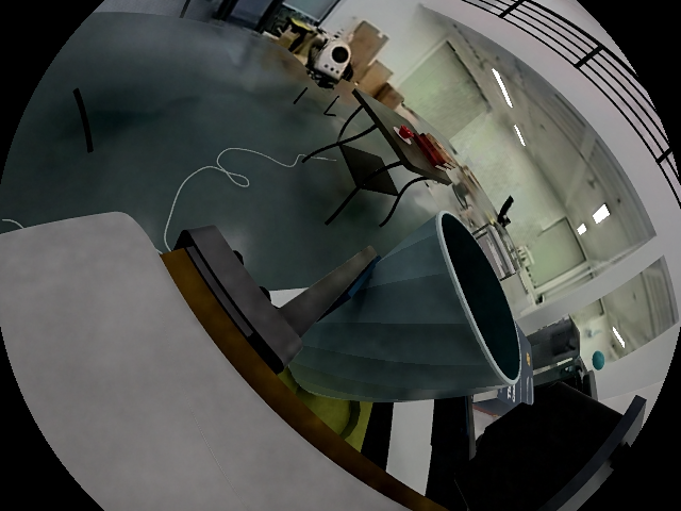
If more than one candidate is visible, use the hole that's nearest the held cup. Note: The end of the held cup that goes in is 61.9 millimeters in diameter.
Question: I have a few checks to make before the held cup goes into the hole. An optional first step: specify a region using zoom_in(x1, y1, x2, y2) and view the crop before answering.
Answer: zoom_in(190, 191, 510, 511)
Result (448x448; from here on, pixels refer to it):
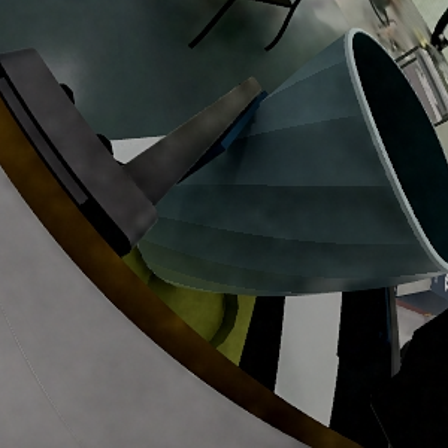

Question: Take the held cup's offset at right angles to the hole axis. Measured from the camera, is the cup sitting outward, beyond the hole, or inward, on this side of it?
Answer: Inward

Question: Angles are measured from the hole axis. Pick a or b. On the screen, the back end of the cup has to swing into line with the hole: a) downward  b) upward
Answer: a

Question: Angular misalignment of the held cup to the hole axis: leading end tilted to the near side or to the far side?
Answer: Near side

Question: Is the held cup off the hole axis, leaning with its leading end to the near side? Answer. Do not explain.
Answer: Yes

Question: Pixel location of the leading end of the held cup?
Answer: (184, 234)

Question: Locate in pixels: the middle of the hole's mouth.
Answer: (194, 304)

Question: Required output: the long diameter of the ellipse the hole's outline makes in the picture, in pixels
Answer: 105

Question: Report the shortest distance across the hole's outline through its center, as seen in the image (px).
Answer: 94

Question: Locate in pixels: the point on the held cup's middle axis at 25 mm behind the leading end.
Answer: (214, 225)

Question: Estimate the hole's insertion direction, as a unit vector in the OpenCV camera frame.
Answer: [-0.58, 0.46, 0.67]

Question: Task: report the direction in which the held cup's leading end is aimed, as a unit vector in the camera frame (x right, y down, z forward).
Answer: [-0.63, 0.48, 0.61]

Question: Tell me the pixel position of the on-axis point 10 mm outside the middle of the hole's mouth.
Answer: (204, 304)

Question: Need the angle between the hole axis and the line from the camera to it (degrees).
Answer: 33

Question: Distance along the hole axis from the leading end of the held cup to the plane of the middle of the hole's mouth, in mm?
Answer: 13.9 mm

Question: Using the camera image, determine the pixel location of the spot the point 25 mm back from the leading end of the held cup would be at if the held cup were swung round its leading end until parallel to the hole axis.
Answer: (211, 227)

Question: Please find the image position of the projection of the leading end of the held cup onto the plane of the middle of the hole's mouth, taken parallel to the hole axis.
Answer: (171, 237)

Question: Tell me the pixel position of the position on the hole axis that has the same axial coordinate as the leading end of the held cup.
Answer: (208, 305)
